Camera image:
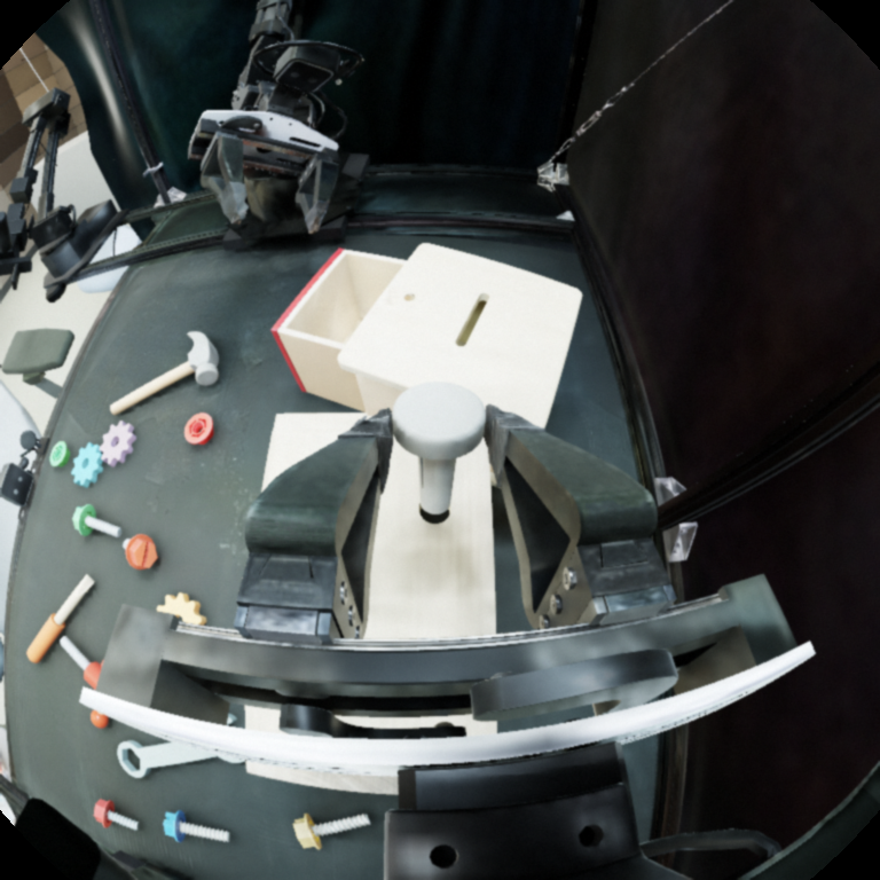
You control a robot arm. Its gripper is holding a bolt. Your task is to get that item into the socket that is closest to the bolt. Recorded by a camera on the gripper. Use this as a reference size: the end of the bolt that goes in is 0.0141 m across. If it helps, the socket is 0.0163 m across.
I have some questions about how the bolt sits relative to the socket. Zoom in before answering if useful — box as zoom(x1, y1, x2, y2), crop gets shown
zoom(340, 430, 500, 590)
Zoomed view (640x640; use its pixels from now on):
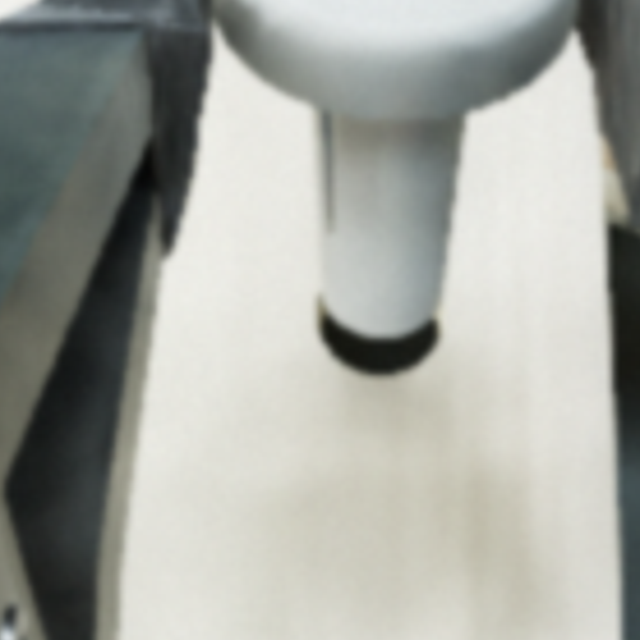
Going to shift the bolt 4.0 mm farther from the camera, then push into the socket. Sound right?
Not yet. Tilt the bolt's upper end 20° closer to the camera, pivoting on its lower end. Then make that move, and slide it straight in.
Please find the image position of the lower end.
(381, 291)
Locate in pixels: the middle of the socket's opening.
(380, 314)
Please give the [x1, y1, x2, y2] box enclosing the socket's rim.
[316, 254, 444, 375]
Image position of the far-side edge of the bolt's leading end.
(382, 244)
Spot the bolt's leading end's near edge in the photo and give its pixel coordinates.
(380, 339)
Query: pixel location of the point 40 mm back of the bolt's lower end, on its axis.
(392, 37)
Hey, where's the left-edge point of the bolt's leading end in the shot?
(321, 288)
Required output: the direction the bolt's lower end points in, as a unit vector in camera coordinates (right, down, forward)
[-0.04, 0.72, 0.69]
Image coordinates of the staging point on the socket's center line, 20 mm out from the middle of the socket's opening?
(381, 267)
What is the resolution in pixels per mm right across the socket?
7.8
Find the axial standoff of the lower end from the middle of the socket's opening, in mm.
23.5 mm
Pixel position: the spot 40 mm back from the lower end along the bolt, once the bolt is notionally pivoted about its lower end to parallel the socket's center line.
(385, 162)
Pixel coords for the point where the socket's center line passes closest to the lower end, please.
(381, 257)
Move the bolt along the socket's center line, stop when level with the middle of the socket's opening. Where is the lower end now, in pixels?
(380, 343)
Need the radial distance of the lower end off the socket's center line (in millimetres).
4.0 mm
